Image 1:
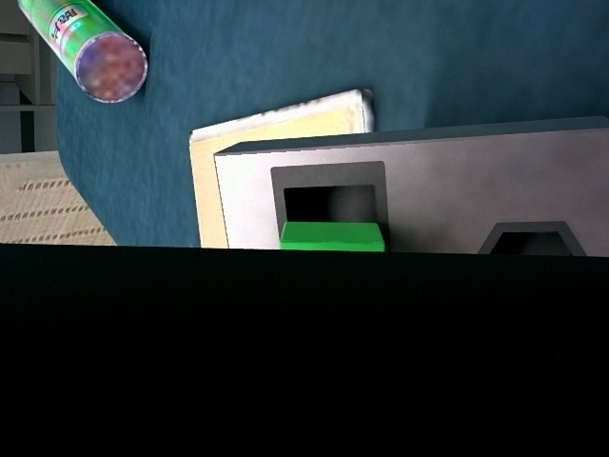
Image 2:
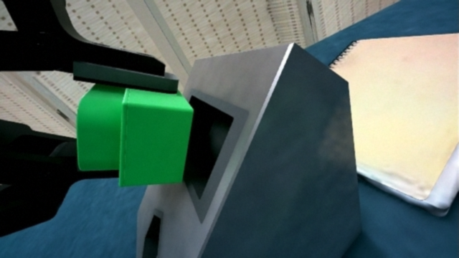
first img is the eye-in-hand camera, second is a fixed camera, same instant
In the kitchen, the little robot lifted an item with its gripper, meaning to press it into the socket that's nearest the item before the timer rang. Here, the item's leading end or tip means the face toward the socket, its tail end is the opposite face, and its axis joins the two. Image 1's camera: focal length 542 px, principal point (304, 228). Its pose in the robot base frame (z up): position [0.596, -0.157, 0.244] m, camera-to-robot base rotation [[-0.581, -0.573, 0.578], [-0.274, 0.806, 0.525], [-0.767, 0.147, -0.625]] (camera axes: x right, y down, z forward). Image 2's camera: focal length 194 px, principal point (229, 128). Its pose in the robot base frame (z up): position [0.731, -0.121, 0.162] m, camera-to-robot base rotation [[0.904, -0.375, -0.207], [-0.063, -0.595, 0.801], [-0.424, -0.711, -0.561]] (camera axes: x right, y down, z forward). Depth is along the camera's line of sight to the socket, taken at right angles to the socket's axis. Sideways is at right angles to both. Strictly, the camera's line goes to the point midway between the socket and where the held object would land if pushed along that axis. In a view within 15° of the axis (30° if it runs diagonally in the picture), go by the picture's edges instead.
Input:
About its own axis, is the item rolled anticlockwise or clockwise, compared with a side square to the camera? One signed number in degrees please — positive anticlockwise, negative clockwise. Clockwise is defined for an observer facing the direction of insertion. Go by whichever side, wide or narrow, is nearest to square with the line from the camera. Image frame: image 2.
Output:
-20

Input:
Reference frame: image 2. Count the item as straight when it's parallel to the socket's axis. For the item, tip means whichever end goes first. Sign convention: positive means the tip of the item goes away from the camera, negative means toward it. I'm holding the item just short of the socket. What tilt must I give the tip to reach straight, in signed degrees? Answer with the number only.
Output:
2

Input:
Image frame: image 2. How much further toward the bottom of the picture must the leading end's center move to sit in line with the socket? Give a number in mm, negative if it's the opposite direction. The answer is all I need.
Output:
3.4

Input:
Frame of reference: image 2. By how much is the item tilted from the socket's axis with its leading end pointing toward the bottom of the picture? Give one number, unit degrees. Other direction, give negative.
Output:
-14

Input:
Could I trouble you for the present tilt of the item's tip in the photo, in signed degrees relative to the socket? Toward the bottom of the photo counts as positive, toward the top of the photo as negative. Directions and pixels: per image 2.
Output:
-14°

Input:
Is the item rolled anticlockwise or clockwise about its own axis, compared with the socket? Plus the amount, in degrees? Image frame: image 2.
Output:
7° clockwise

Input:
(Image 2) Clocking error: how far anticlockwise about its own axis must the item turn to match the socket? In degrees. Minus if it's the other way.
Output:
7

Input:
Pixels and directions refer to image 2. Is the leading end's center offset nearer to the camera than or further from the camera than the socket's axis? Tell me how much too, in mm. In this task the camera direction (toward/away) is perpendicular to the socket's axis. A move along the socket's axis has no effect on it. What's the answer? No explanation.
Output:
9.6 mm further
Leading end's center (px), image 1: (329, 308)
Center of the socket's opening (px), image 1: (336, 272)
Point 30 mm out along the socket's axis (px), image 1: (315, 308)
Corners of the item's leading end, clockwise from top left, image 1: (284, 221), (378, 223), (370, 387), (284, 385)
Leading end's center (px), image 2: (174, 120)
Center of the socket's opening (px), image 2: (194, 133)
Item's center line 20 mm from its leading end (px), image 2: (132, 117)
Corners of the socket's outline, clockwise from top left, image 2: (191, 95), (234, 117), (199, 200), (173, 141)
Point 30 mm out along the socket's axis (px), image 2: (130, 114)
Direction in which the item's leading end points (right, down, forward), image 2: [0.90, 0.06, 0.44]
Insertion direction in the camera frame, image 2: [0.83, 0.29, 0.47]
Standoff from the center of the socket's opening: 9.2 mm
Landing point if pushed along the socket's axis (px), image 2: (191, 125)
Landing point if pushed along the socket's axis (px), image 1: (334, 297)

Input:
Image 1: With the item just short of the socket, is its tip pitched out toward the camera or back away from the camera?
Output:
Back away from the camera

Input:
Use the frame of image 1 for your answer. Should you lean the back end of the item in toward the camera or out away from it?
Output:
away

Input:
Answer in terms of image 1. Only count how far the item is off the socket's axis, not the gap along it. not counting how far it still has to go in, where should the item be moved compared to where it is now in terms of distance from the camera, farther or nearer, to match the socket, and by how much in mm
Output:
nearer, 9.4 mm

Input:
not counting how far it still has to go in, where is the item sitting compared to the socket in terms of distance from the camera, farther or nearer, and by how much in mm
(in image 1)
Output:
farther, 9.4 mm
